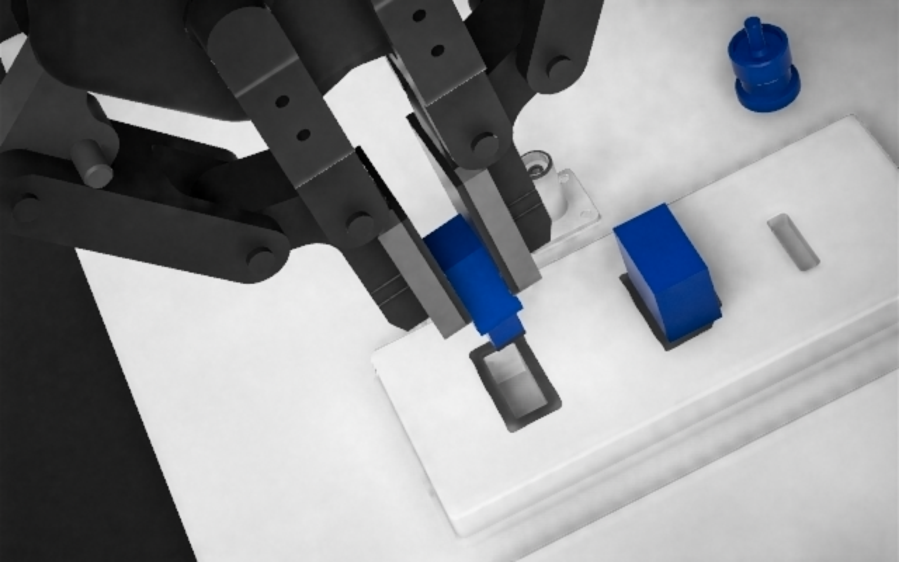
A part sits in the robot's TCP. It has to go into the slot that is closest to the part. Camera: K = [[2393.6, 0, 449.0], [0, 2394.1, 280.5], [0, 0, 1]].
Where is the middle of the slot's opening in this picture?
[514, 379]
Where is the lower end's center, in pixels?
[489, 312]
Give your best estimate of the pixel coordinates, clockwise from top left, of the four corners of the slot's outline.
[481, 355], [513, 339], [548, 403], [515, 419]
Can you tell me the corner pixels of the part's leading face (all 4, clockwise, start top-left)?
[453, 291], [481, 272], [526, 332], [498, 352]
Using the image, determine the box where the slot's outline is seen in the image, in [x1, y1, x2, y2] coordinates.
[481, 339, 548, 419]
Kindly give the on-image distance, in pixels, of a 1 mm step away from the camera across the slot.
3.7
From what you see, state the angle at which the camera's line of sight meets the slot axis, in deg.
40°
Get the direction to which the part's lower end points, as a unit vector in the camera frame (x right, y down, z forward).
[0.29, 0.52, 0.81]
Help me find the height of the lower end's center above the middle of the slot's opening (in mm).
23.2 mm
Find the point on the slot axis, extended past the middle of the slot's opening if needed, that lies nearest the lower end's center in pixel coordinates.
[485, 310]
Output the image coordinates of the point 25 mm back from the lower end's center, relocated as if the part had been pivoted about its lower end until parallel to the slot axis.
[456, 232]
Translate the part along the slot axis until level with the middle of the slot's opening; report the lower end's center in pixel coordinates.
[518, 380]
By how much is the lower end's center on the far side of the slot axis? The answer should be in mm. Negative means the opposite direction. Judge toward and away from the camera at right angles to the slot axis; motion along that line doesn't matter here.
-0.9
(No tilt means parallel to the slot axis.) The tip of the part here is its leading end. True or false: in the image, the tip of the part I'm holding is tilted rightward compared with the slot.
True
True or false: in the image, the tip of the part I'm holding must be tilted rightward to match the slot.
False
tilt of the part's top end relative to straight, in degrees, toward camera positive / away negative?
+6°
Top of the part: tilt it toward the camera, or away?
Away
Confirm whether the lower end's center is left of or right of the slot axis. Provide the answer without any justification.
Right
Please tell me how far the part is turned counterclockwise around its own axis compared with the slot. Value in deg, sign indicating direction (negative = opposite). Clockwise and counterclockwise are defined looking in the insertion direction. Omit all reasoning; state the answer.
7
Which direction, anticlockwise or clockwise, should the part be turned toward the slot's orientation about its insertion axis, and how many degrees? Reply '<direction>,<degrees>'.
clockwise,7
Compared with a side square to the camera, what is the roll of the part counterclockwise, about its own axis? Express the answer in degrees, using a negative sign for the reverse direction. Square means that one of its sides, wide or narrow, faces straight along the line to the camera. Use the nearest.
7
